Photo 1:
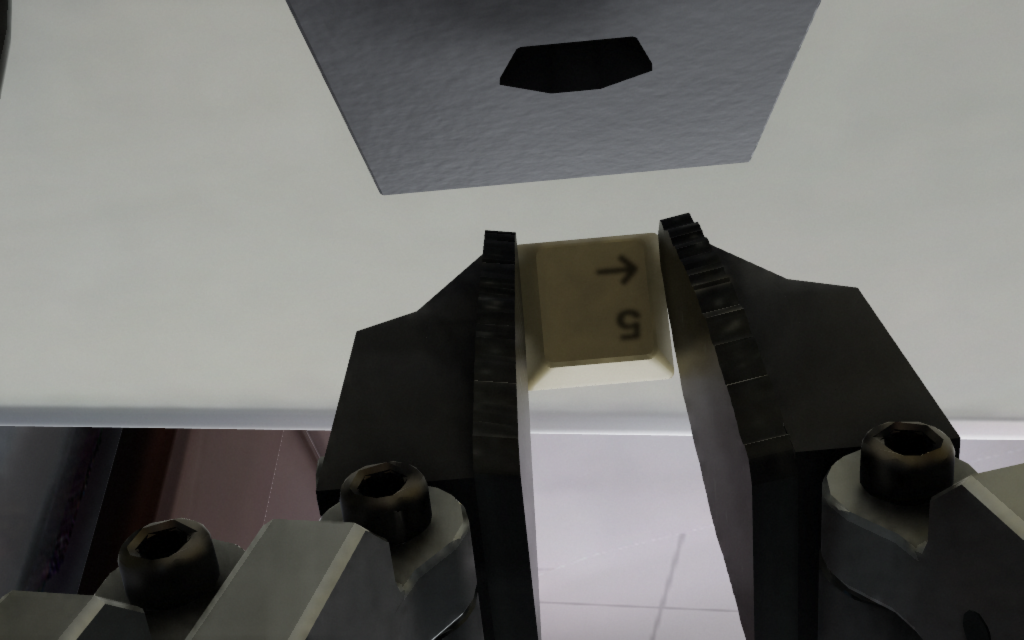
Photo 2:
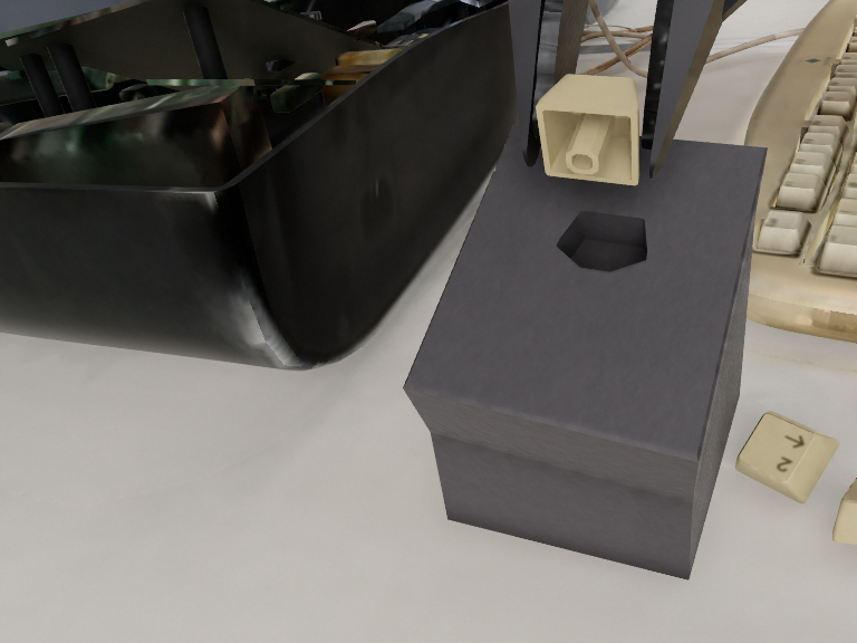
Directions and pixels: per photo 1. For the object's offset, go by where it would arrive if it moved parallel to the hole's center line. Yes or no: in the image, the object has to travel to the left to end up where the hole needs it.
No
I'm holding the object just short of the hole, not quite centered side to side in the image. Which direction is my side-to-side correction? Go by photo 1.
Rightward.
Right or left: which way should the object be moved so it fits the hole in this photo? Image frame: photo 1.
right
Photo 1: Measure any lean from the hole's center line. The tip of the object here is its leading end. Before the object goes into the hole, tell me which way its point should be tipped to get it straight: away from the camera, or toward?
Toward
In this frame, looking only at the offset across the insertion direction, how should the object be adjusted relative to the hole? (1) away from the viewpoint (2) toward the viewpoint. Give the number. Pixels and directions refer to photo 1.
1
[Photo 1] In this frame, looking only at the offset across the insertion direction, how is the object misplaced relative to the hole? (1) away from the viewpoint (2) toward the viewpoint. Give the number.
2
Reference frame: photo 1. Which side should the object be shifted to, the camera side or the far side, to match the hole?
The far side, 1 mm.
